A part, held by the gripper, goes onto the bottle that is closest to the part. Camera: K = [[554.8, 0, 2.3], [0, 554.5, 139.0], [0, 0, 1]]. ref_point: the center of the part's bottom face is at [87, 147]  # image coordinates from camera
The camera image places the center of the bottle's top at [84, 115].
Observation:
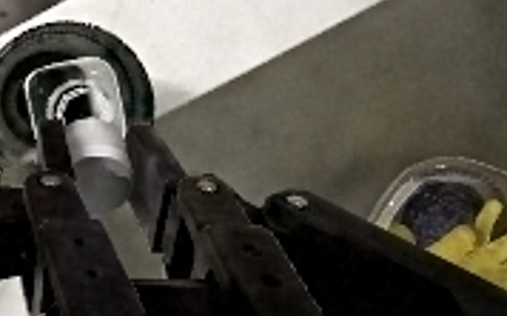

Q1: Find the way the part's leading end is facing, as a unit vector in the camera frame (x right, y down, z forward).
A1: [0.00, -0.60, 0.80]

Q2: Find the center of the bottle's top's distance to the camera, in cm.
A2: 19.3 cm

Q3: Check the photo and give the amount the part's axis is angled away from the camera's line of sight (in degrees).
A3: 39°

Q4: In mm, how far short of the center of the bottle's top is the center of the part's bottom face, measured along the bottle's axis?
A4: Unclear from nearly end-on: probably 9 to 29 mm. A look from the side would help.

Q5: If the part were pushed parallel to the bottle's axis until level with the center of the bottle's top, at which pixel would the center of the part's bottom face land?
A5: [81, 141]

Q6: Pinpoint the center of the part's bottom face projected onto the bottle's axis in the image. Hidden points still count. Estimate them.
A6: [91, 118]

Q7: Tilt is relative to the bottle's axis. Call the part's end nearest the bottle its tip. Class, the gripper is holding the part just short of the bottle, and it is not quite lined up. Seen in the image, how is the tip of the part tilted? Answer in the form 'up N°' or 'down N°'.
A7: up 30°

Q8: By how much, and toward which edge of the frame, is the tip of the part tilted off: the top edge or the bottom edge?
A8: 30° toward the top edge

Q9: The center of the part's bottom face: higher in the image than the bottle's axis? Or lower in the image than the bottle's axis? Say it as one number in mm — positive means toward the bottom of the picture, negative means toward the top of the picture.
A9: 9

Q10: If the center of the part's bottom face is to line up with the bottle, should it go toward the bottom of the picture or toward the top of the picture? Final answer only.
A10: up
